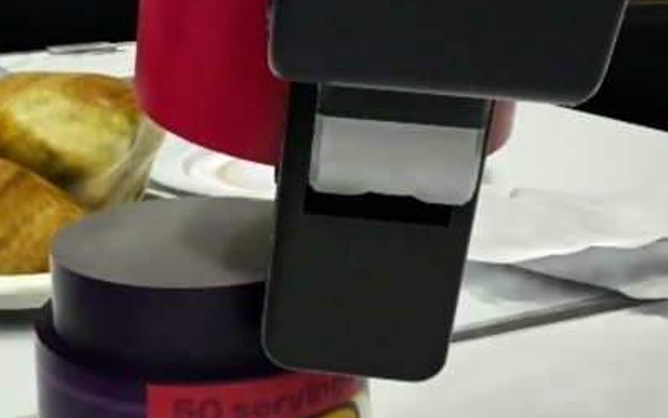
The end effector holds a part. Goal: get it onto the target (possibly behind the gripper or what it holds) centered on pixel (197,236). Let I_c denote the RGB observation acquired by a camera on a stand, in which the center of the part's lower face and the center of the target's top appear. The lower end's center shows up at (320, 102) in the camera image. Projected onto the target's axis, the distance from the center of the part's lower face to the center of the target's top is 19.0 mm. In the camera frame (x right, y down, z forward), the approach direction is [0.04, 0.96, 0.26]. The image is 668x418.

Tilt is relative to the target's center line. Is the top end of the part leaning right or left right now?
Right
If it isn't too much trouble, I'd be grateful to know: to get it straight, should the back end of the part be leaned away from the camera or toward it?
Away
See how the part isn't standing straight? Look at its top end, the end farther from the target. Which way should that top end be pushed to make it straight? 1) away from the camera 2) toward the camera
1
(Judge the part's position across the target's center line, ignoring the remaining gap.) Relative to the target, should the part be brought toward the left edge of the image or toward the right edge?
It should be brought toward the left edge.
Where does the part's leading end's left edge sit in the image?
(133, 88)
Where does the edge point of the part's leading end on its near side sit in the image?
(329, 175)
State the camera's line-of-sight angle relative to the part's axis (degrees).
71 deg
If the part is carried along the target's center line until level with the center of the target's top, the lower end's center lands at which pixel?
(321, 236)
